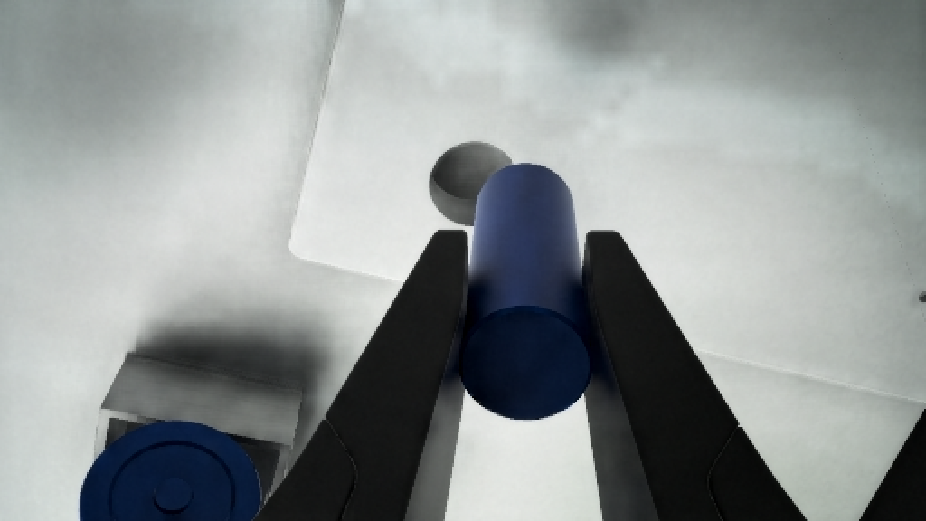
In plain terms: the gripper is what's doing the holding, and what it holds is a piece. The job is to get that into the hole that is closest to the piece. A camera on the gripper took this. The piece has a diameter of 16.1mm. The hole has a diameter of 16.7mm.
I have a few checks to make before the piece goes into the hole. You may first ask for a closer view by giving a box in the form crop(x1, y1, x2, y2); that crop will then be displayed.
crop(280, 0, 710, 430)
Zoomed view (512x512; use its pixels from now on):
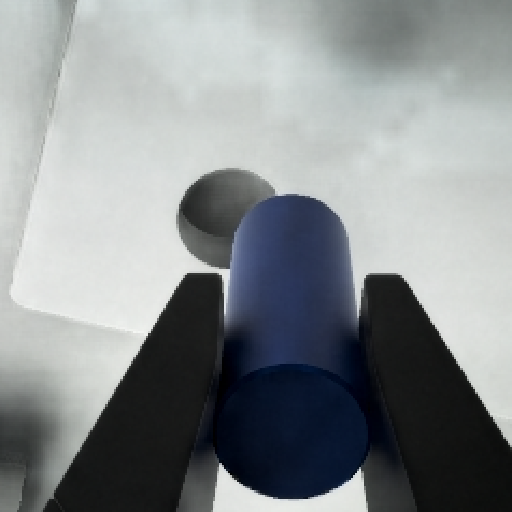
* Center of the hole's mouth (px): (231, 219)
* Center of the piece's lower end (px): (291, 247)
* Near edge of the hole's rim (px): (219, 170)
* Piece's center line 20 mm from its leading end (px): (291, 309)
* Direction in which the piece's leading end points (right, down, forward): [0.06, -0.44, 0.90]
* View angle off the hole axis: 21°
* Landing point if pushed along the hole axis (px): (275, 194)
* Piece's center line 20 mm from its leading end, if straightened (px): (308, 309)
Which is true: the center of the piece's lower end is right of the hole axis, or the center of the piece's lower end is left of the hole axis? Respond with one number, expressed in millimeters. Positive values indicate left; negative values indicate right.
-8
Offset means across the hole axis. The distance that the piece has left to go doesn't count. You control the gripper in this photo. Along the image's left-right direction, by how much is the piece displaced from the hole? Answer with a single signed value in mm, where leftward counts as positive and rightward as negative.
-8 mm
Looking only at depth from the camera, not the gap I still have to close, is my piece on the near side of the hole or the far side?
It's on the near side.
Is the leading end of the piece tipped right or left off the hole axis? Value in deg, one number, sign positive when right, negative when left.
6
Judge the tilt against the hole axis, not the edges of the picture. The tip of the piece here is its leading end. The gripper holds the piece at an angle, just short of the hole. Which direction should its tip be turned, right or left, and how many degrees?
Left, 6 degrees
